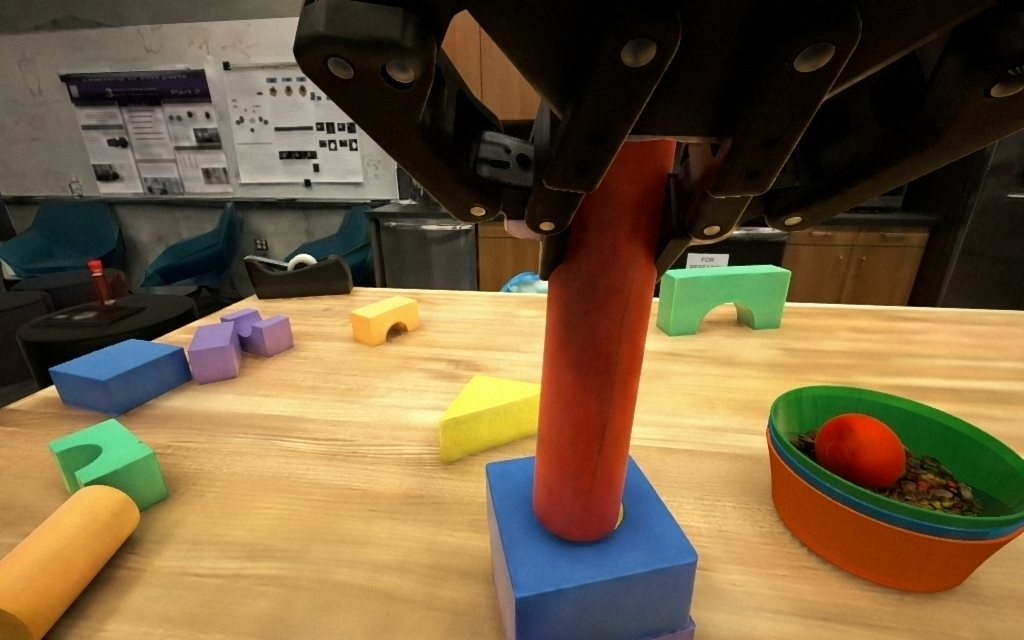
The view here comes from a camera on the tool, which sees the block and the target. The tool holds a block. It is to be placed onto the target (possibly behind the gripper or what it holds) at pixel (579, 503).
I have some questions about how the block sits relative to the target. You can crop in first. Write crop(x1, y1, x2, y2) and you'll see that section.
crop(400, 190, 820, 610)
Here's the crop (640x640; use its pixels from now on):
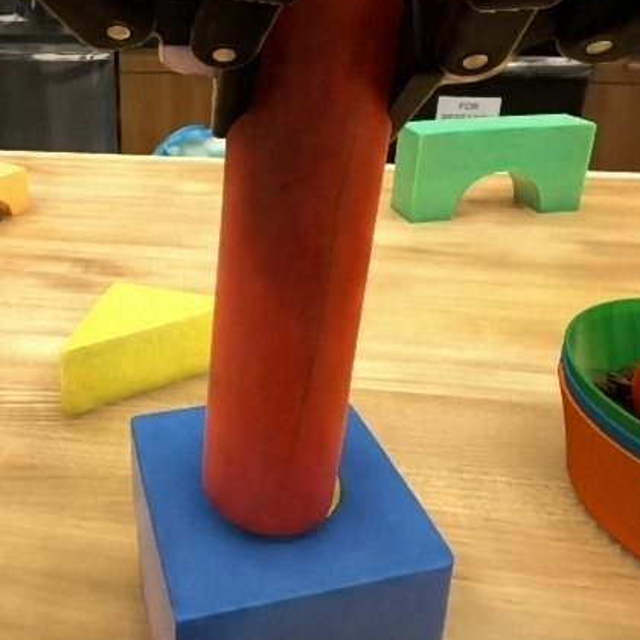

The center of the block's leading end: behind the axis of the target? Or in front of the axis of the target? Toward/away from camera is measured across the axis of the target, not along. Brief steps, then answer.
Leading end at [266, 483], target at [274, 477]
Gap along the axis ≈ 2.7 mm
Pushed straight on, it lands at [266, 491]
Its miss has a component of 14.6 px toward the viewer
Scale that way ≈ 2.53 px/mm
Offset = 14.6 / 2.53 = 5.8 mm
Final answer: In front

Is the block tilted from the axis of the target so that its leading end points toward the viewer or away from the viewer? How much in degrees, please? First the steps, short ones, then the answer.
If it were straight, the block would be seen about 47° from end-on
It's seen about 45° from end-on
Its rear end leans 47 - 45 = 2° toward the viewer, so its leading end points away from the viewer
Final answer: Away, 2°

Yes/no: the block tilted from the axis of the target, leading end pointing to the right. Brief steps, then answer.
Leading end at [266, 483]
50 mm back along its center line: [284, 337]
If it were straight, that would be at [273, 333]
The difference has a component of 10.9 px to the right
At about 3.91 px/mm, that's 10.9 / 3.91 = 2.8 mm
Its rear end leans asin(2.8 / 50) = 3° that way, so its leading end points to the left
Final answer: No

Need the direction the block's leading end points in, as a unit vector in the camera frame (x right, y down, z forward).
[-0.04, 0.92, 0.39]

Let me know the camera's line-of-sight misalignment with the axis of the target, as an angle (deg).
47°

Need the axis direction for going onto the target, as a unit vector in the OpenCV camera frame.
[0.02, 0.93, 0.36]

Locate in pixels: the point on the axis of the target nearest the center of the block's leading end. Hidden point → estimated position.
[274, 469]
